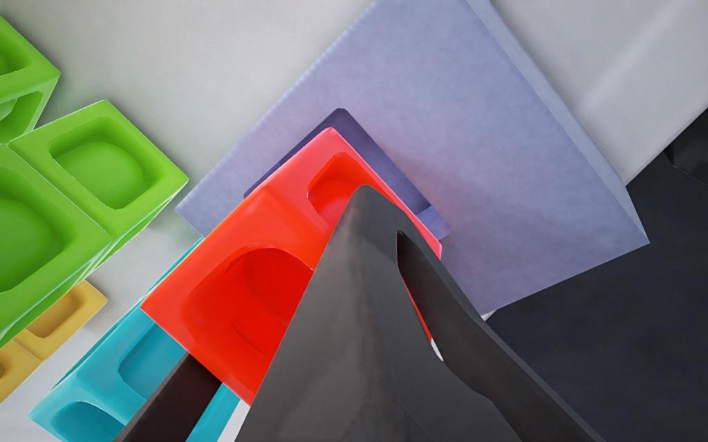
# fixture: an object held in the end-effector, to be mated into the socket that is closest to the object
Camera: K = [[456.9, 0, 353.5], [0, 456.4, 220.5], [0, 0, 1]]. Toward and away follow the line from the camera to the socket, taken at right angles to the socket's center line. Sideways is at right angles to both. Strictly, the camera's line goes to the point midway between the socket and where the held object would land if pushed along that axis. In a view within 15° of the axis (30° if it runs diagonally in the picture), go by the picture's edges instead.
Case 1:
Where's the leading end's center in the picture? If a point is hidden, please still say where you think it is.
(333, 232)
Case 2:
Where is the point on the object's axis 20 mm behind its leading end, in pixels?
(311, 268)
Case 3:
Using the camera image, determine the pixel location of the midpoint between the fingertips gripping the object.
(313, 254)
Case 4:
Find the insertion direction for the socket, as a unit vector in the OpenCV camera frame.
[0.27, -0.53, 0.80]
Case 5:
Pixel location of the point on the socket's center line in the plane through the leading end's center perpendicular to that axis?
(334, 226)
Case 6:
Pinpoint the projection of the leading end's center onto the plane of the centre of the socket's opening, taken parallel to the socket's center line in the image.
(340, 219)
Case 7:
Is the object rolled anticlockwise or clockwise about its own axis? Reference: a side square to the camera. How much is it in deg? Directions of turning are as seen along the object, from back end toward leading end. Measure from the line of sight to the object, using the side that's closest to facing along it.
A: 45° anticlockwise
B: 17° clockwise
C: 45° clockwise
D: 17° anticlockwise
B
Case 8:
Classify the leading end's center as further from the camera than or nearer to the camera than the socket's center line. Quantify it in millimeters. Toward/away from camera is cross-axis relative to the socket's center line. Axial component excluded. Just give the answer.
2 mm further
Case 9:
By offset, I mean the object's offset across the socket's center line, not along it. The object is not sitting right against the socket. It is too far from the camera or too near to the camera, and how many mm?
Too far from the camera, by 2 mm.
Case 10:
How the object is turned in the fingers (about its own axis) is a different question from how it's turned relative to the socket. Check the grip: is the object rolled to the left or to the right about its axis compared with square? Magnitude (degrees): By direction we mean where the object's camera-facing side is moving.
0°
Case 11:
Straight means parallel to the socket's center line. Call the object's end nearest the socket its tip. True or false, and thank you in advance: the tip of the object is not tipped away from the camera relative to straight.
False
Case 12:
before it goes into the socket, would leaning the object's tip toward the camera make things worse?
no
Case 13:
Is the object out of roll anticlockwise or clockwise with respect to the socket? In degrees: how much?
2° anticlockwise
